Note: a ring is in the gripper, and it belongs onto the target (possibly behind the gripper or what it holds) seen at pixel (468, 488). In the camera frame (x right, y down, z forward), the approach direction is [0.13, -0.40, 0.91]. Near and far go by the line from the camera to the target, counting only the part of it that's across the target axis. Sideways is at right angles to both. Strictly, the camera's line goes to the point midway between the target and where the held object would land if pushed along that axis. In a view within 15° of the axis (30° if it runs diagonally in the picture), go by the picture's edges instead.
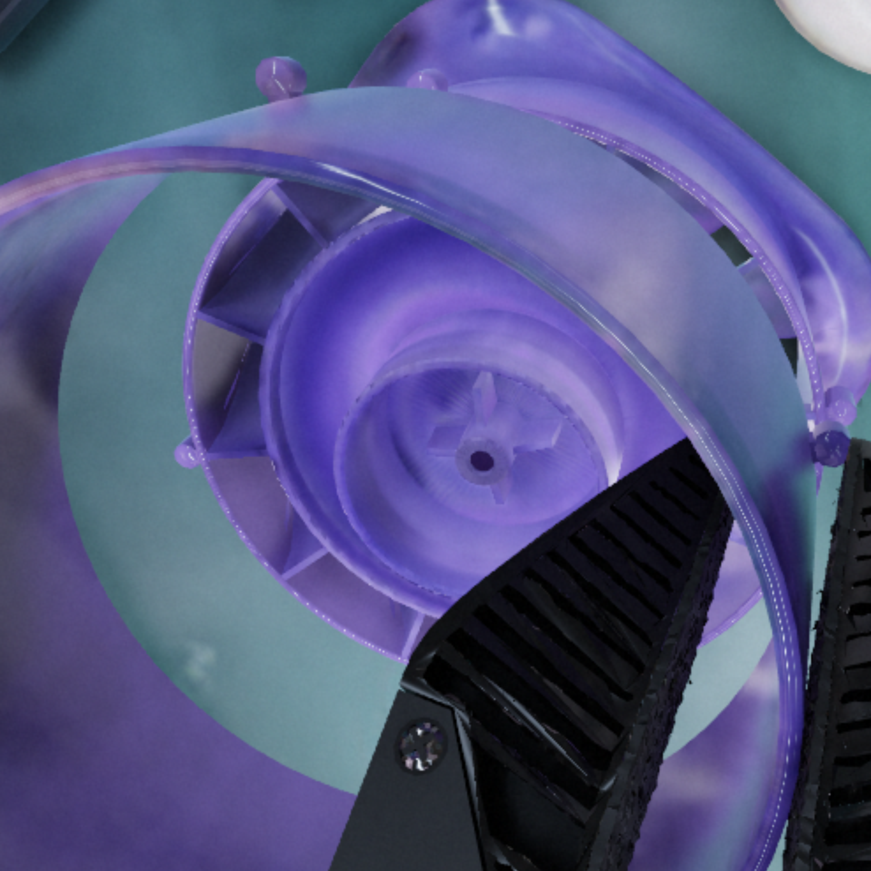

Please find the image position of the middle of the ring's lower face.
(412, 498)

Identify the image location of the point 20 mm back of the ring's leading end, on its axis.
(364, 559)

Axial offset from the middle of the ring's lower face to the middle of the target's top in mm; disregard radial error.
14.7 mm

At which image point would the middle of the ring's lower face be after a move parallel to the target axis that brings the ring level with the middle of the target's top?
(438, 453)

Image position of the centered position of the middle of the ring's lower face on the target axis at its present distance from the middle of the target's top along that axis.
(445, 535)

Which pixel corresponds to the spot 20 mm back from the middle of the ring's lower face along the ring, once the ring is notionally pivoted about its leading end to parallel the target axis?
(368, 573)

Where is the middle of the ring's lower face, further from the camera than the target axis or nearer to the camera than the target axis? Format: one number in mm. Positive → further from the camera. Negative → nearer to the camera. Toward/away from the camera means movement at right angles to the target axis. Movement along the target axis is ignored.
-3.5

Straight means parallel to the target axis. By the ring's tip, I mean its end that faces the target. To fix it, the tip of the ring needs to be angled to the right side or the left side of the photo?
It needs to be angled to the left side.

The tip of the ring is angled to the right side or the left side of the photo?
It is angled to the right side.

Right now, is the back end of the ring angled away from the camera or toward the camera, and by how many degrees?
Toward the camera, 6 degrees

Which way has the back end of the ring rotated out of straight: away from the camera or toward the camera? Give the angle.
Toward the camera, 6°

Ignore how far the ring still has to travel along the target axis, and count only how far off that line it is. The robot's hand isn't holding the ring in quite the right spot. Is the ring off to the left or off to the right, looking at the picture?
It's off to the left.

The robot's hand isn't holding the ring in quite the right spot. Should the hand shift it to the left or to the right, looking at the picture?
It should shift it to the right.

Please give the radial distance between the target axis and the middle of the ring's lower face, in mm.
8.4
